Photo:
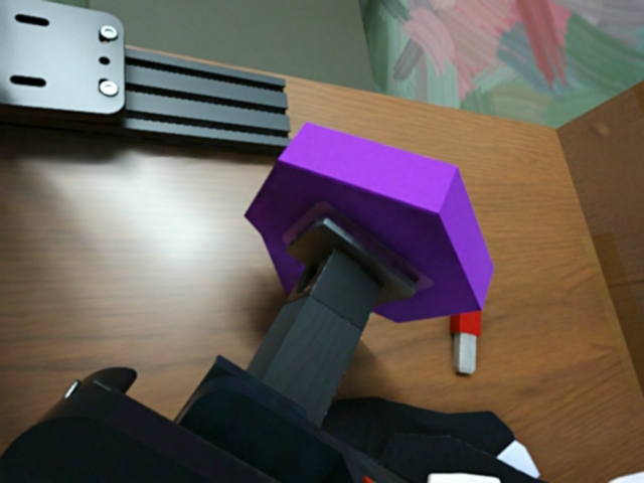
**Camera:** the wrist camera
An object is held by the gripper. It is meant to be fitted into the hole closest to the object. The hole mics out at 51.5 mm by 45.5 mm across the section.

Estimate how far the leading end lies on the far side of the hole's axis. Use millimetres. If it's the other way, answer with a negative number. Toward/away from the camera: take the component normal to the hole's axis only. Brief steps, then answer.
Leading end at x=349, y=262, hole at x=350, y=259
Gap along the axis ≈ 3.9 mm
Pushed straight in, it lands at x=352, y=255
Its miss has a component of 4.9 px toward the camera
Scale that way ≈ 0.99 px/mm
Offset = 4.9 / 0.99 = 4.9 mm
Answer: -4.9

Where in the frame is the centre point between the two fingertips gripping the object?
x=259, y=421

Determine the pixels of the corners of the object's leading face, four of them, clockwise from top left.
x=288, y=243, x=325, y=212, x=422, y=284, x=367, y=299

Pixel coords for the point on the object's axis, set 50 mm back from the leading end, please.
x=295, y=364

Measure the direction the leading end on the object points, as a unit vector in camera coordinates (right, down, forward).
[0.45, -0.77, 0.46]

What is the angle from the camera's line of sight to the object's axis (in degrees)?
64°

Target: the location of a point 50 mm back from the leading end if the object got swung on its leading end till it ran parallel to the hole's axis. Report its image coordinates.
x=296, y=365

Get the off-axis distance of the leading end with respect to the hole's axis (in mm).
5.0 mm

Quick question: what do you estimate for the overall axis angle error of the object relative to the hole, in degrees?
0°
